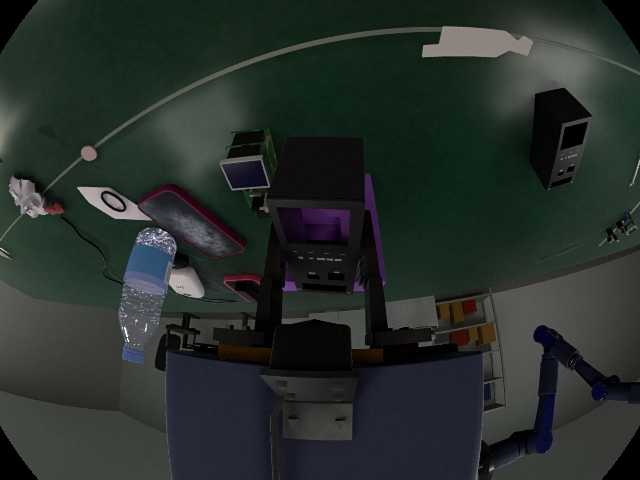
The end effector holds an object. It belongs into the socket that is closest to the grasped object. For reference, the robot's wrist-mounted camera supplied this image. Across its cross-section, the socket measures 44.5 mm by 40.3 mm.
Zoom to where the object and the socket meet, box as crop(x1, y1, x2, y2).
crop(190, 160, 430, 400)
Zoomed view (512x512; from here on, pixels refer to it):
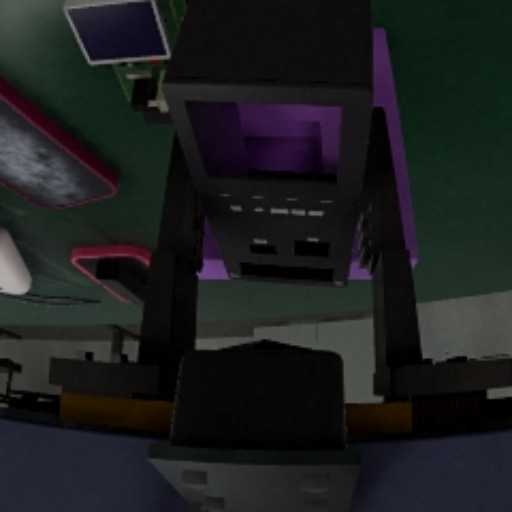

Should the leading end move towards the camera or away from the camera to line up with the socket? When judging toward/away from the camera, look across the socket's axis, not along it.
away

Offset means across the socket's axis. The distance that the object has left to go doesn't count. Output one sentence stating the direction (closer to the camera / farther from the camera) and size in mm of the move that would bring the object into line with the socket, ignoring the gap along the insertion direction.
Move it 25.1 mm farther from the camera.

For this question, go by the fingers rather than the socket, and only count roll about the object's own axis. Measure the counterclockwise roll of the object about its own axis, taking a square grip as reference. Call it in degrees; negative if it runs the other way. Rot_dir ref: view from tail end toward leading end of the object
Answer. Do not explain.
-5

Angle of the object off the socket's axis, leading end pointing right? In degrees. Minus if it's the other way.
6

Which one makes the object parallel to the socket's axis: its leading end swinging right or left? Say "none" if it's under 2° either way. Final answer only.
left

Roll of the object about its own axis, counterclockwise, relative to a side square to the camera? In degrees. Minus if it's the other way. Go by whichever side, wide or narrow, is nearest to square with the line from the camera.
-9

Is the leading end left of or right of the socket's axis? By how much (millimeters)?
right, 10.6 mm

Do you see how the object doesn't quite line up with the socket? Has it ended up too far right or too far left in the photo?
It's ended up too far right.

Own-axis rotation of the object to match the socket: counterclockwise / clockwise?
counterclockwise

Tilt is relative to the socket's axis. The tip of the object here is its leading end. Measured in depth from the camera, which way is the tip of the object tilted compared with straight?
Toward the camera

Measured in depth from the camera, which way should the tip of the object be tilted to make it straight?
Away from the camera

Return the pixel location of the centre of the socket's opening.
[270, 168]

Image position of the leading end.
[293, 226]

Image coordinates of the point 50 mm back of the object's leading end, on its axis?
[287, 141]

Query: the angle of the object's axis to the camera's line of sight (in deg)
27°

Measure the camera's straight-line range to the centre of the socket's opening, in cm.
20.6 cm

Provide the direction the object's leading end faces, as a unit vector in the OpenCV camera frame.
[0.06, 0.55, 0.83]

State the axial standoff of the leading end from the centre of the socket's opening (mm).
4.8 mm

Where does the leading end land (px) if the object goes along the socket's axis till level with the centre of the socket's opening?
[292, 232]

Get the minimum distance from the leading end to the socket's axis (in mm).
27.3 mm
